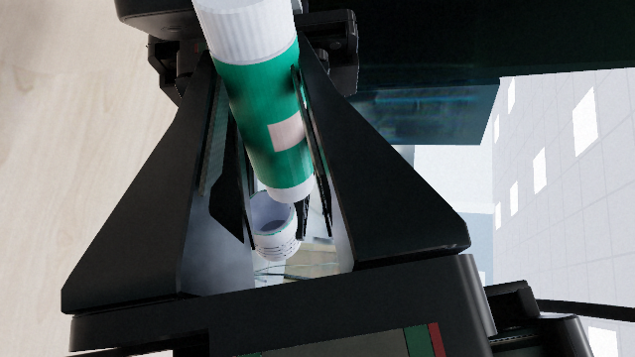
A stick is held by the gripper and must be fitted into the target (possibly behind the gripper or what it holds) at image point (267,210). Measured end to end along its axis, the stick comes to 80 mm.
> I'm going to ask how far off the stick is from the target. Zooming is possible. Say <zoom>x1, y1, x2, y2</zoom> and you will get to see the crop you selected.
<zoom>220, 10, 470, 260</zoom>
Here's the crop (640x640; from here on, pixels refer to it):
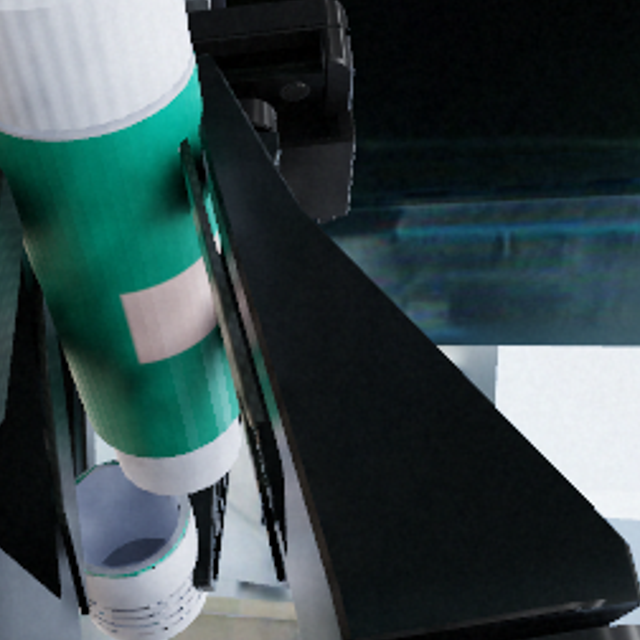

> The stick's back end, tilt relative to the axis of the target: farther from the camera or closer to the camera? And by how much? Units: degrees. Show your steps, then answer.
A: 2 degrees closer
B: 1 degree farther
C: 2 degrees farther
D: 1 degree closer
If it were straight, the stick would be seen about 36° from end-on
It's seen about 38° from end-on
Its back end leans 38 - 36 = 2° farther from the camera, so its leading end points closer to the camera
Answer: C
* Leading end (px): x=178, y=443
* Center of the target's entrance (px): x=120, y=514
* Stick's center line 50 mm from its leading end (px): x=113, y=191
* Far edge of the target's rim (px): x=107, y=467
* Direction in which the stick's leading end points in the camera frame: [0.10, 0.61, 0.79]
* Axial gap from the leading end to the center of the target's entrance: 19.8 mm
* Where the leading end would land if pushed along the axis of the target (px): x=194, y=508
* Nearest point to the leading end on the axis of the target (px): x=97, y=450
